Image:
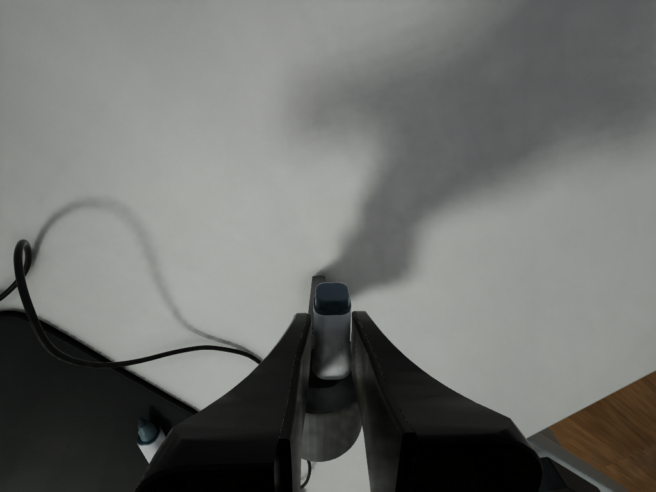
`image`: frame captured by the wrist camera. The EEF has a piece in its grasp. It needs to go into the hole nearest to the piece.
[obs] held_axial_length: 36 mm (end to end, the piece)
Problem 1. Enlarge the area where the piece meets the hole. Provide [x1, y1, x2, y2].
[250, 260, 420, 430]
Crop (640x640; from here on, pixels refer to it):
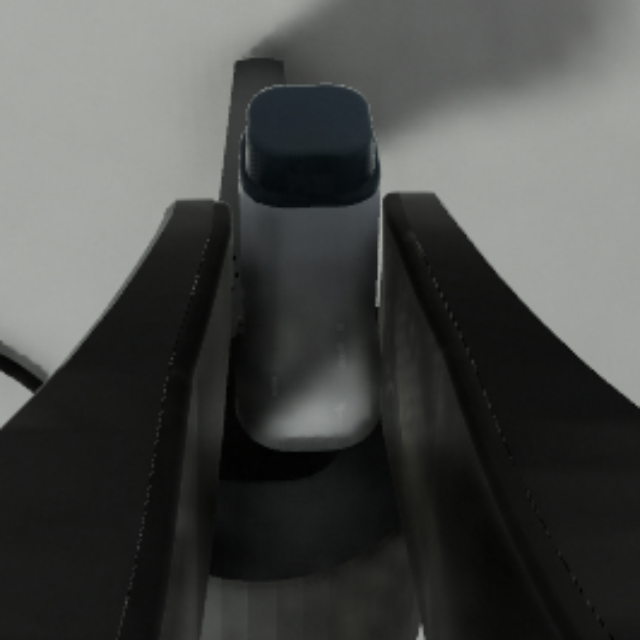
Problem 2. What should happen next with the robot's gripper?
Tilt the piece's back end 2° toward the camera, pivoting on its leading end. Move the piece 0.005 m left. Then slide it straight in.
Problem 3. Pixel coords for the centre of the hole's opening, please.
(261, 403)
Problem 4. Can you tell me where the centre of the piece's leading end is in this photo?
(307, 390)
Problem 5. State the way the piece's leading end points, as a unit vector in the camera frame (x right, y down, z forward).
[0.00, 0.89, 0.45]
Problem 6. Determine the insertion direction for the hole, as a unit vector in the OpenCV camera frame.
[-0.02, 0.88, 0.48]
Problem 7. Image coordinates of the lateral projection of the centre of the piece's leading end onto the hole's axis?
(261, 389)
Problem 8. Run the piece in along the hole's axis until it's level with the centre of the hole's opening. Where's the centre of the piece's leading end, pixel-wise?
(307, 404)
